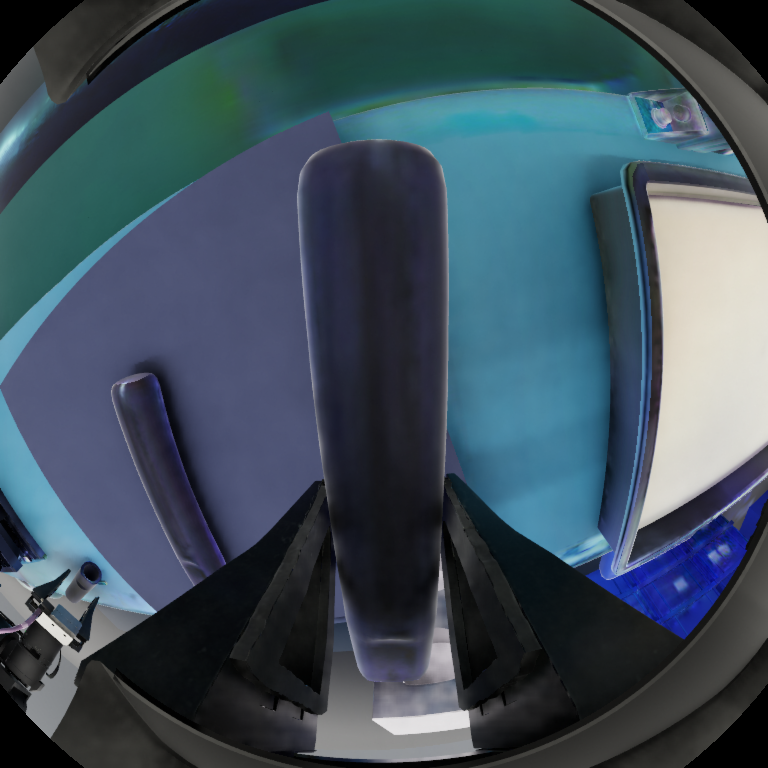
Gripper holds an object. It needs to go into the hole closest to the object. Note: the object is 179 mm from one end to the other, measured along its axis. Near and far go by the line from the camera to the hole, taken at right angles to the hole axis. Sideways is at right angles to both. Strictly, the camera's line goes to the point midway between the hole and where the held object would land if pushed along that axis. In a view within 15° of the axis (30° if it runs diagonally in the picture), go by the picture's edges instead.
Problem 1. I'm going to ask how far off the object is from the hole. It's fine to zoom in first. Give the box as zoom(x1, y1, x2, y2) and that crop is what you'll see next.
zoom(200, 390, 520, 710)
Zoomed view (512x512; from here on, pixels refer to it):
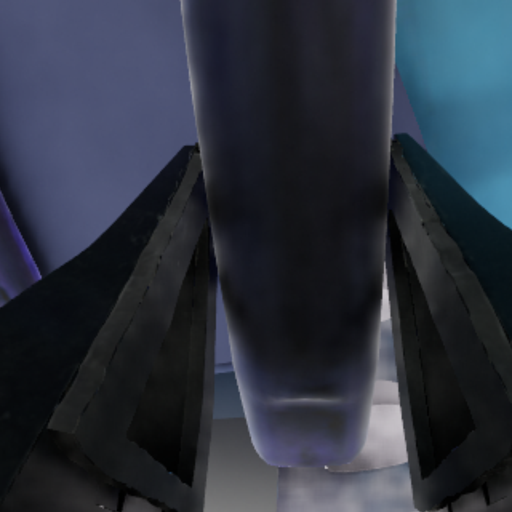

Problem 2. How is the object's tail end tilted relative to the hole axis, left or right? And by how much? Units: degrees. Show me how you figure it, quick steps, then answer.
Leading end at [309, 427]
50 mm back along its center line: [304, 332]
If it were straight, that would be at [254, 340]
The difference has a component of 48.6 px right
At about 4.54 px/mm, that's 48.6 / 4.54 = 10.7 mm
Its tail end leans asin(10.7 / 50) = 12° that way, so its leading end points left
=> 12° right

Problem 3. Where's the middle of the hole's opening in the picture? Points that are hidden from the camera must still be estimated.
[367, 427]

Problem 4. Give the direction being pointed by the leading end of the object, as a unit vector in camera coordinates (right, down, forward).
[0.04, 0.95, 0.30]

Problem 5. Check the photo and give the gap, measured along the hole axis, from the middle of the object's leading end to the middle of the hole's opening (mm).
7.9

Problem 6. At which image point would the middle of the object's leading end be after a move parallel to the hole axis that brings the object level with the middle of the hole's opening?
[315, 436]

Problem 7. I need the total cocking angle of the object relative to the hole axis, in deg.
13
